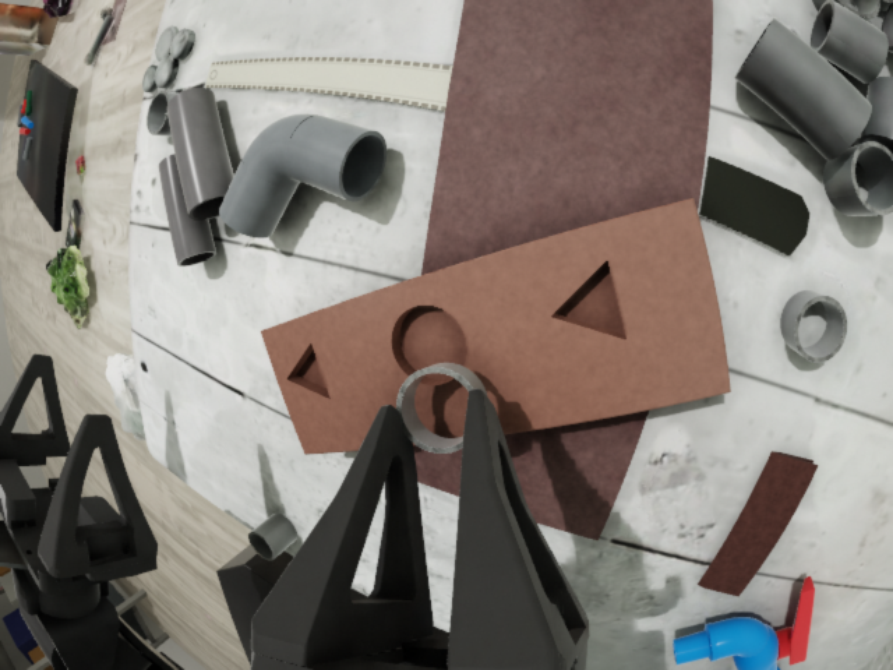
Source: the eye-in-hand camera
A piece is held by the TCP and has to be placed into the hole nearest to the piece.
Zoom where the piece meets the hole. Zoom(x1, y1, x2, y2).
zoom(370, 250, 660, 540)
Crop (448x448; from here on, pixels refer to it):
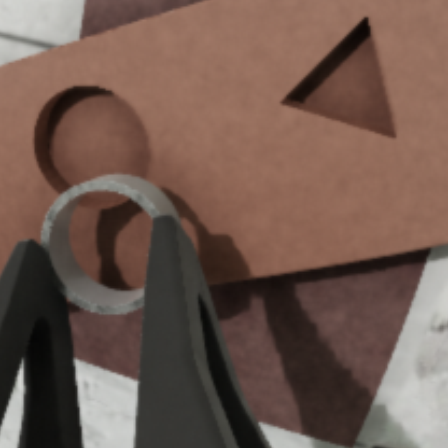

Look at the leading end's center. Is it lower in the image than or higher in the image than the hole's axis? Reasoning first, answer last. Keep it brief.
Leading end at [120, 237], hole at [89, 148]
Gap along the axis ≈ 11.2 mm
Pushed straight in, it lands at [139, 219]
Its miss has a component of 64.6 px down in the image
Scale that way ≈ 4.16 px/mm
Offset = 64.6 / 4.16 = 15.5 mm
So: lower

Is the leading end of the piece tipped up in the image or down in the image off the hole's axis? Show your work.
Leading end at [120, 237]
10 mm back along its center line: [105, 248]
If it were straight, that would be at [102, 255]
The difference has a component of 7.8 px up in the image
At about 4.54 px/mm, that's 7.8 / 4.54 = 1.7 mm
Its back end leans asin(1.7 / 10) = 10° that way, so its leading end points down in the image
So: down

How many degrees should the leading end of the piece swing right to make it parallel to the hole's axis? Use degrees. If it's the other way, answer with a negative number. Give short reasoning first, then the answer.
Leading end at [120, 237]
10 mm back along its center line: [105, 248]
If it were straight, that would be at [102, 255]
The difference has a component of 2.8 px right
At about 4.69 px/mm, that's 2.8 / 4.69 = 0.6 mm
Its back end leans asin(0.6 / 10) = 3° that way, so its leading end points left
So: 3

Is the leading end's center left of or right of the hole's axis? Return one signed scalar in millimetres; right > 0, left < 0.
12.1

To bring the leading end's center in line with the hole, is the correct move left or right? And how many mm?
left, 12.1 mm

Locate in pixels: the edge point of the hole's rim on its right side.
[150, 155]

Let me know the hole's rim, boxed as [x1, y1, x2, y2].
[33, 85, 149, 209]

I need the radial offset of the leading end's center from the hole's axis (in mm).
19.7 mm
